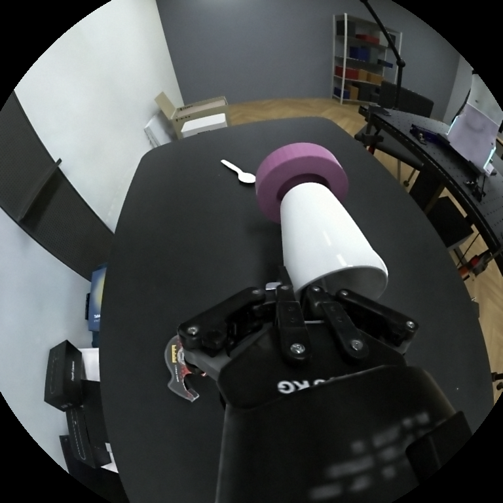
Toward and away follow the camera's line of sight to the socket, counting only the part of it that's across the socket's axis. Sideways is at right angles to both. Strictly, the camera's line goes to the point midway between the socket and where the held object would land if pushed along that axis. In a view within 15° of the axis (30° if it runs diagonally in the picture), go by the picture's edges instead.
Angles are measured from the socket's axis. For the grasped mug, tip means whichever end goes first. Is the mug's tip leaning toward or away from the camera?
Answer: It's leaning away from the camera.

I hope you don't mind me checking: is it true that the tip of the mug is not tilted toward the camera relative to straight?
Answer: Yes

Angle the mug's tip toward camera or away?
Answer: toward

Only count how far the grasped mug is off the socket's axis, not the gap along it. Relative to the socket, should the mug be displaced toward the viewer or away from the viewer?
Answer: Away from the viewer
